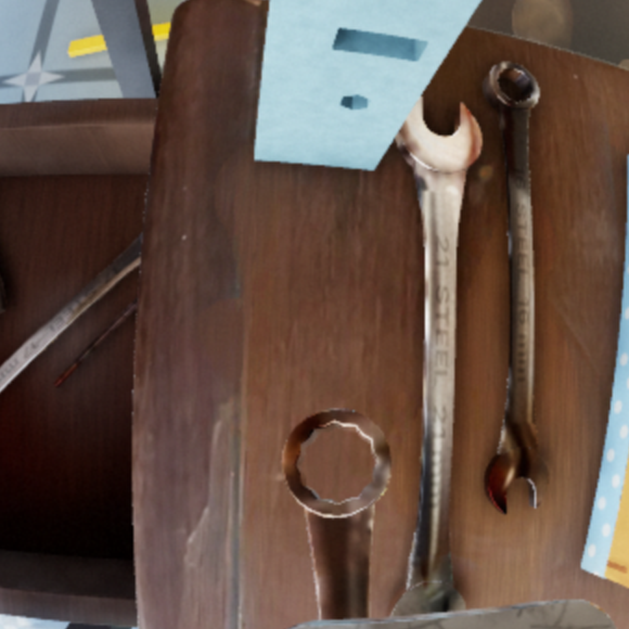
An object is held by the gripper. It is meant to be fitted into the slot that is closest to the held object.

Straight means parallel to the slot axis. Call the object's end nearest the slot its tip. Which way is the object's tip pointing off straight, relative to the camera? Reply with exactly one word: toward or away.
away
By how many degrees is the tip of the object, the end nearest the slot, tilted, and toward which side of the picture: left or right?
5° to the left
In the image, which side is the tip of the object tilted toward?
Left
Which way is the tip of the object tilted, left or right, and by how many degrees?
Left, 5 degrees
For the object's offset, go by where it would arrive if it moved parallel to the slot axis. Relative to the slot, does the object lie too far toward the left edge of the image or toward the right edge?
It lies too far toward the left edge.
